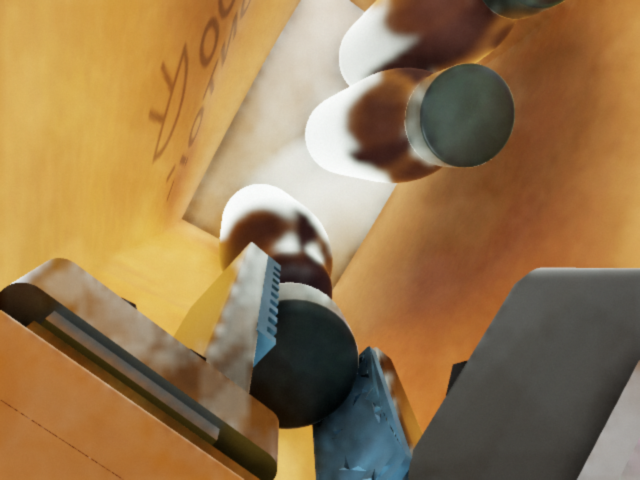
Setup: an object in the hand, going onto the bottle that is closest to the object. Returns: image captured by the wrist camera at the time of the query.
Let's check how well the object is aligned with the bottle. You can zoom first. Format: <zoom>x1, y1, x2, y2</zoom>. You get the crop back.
<zoom>180, 230, 370, 420</zoom>
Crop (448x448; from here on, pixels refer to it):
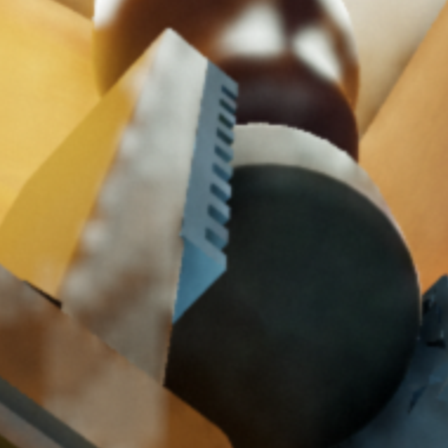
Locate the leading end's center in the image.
(253, 262)
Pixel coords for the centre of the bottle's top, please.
(270, 161)
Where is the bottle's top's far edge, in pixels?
(297, 233)
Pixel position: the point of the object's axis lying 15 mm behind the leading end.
(262, 325)
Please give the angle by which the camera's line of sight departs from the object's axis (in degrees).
24°
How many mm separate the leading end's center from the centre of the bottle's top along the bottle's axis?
27 mm
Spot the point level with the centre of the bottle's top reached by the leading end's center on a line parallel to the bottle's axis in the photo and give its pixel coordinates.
(229, 183)
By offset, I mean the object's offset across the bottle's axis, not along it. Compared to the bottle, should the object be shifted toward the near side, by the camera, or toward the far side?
Toward the near side, 1 mm.
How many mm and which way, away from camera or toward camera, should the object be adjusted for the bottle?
1 mm toward the camera.
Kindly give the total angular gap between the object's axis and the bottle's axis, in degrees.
3°
